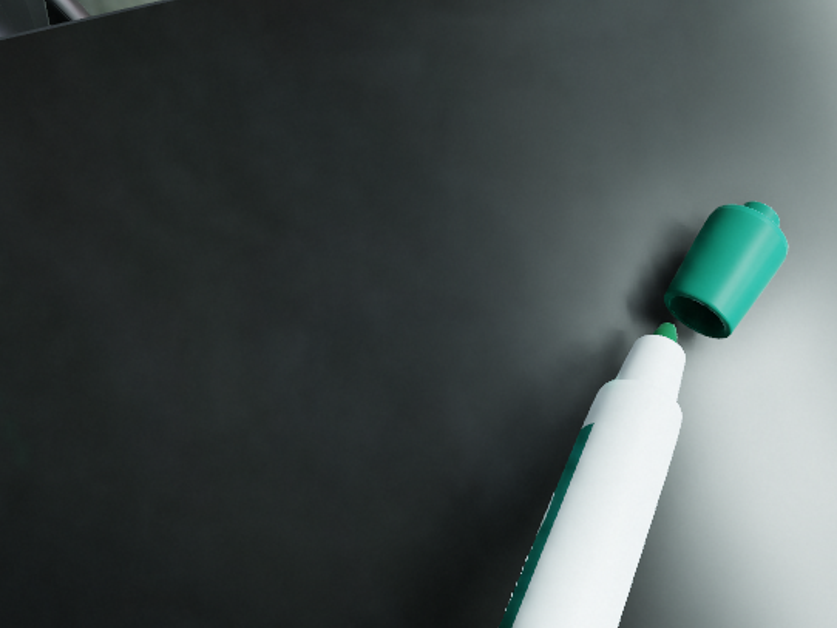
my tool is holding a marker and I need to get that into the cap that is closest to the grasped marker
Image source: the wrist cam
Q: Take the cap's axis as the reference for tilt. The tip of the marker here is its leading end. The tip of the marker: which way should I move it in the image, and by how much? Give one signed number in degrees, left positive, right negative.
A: -11°

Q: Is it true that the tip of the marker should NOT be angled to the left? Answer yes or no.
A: yes

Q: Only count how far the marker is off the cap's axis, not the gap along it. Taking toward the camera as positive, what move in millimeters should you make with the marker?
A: -2.2 mm

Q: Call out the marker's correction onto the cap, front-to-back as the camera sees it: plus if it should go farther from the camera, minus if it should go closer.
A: +2.2 mm

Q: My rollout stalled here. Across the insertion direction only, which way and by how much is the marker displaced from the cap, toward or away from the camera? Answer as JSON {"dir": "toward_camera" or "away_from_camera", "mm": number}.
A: {"dir": "toward_camera", "mm": 2.2}

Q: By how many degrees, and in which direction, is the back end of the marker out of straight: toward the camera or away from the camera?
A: 19°, toward the camera

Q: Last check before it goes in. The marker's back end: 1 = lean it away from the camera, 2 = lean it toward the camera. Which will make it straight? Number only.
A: 1

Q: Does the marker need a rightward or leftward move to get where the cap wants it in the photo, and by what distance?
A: Rightward, 3.6 mm

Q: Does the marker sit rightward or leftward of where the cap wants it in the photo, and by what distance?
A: Leftward, 3.6 mm

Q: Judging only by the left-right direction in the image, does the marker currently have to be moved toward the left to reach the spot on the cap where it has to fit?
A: No
